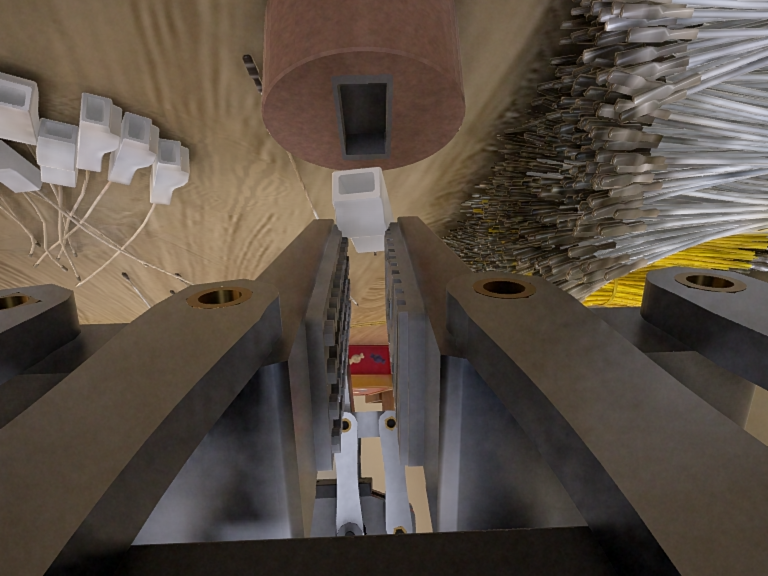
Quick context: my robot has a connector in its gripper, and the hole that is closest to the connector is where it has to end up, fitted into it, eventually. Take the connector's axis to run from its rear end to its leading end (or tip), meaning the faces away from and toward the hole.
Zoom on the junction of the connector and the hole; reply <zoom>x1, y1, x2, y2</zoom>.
<zoom>230, 0, 490, 260</zoom>
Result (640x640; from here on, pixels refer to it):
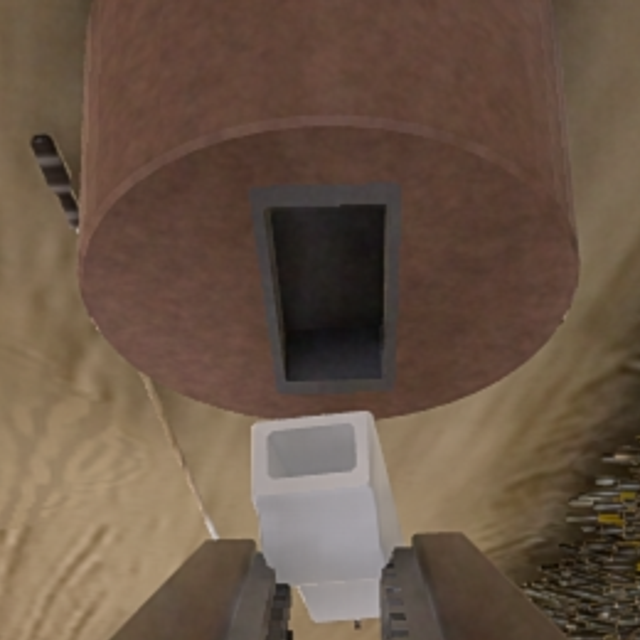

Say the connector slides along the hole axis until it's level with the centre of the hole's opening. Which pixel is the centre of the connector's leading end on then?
(332, 306)

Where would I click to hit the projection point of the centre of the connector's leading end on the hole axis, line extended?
(336, 492)

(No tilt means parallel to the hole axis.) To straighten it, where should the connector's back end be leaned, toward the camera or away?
It should be leaned away from the camera.

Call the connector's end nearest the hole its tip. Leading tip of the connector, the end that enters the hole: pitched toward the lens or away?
Away

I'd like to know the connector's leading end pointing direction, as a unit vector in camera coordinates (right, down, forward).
[-0.04, -0.95, 0.32]

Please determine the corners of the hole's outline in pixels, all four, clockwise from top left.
(262, 207), (389, 204), (385, 378), (285, 381)

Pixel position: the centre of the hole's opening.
(331, 303)

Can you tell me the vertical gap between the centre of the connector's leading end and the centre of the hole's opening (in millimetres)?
19.5 mm

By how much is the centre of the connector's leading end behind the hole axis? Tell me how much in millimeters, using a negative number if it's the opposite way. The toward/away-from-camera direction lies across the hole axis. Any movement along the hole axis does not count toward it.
+0.4

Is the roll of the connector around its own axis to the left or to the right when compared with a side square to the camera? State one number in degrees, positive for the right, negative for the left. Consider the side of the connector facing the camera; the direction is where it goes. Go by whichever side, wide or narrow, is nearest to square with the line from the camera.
-9

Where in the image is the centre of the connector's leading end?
(337, 494)

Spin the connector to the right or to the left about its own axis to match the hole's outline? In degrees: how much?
Right, 8°

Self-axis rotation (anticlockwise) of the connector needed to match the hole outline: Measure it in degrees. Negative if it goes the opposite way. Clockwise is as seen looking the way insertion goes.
-8

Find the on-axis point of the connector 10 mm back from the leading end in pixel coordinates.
(340, 595)
